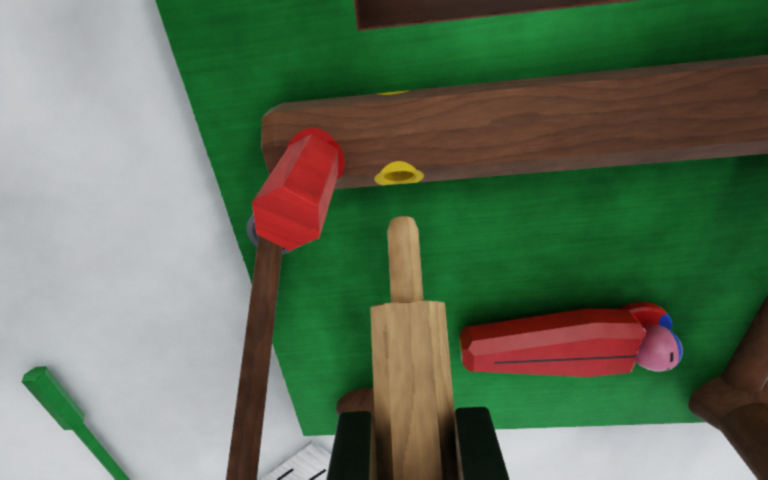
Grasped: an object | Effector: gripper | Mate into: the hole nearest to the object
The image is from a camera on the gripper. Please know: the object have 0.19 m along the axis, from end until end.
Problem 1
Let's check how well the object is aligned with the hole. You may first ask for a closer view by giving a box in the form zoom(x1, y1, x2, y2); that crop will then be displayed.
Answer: zoom(260, 80, 540, 360)
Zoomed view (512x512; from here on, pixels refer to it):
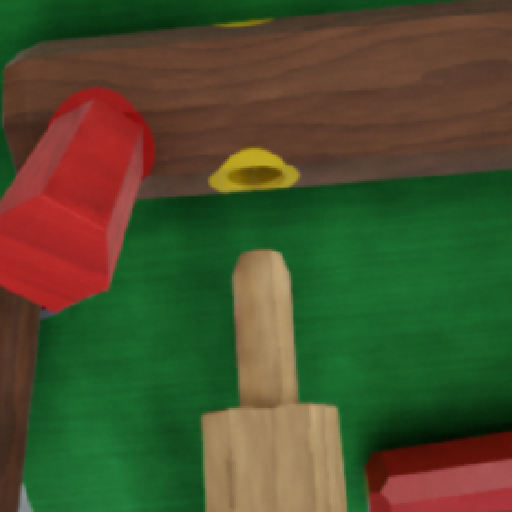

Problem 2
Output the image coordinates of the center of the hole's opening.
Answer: [254, 178]

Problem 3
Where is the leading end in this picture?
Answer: [259, 255]

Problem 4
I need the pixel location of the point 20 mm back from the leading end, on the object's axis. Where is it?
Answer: [268, 395]

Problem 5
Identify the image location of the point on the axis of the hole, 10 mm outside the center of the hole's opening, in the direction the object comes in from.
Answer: [258, 240]

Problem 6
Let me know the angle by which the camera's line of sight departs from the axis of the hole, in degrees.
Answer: 69

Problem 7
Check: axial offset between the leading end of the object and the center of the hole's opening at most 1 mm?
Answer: no

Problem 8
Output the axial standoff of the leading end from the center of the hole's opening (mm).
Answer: 13.9

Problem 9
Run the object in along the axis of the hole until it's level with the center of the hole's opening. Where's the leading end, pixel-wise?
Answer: [254, 163]

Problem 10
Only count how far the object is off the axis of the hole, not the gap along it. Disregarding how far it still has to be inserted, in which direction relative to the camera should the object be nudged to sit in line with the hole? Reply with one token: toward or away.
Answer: away

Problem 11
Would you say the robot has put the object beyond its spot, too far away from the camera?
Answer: No
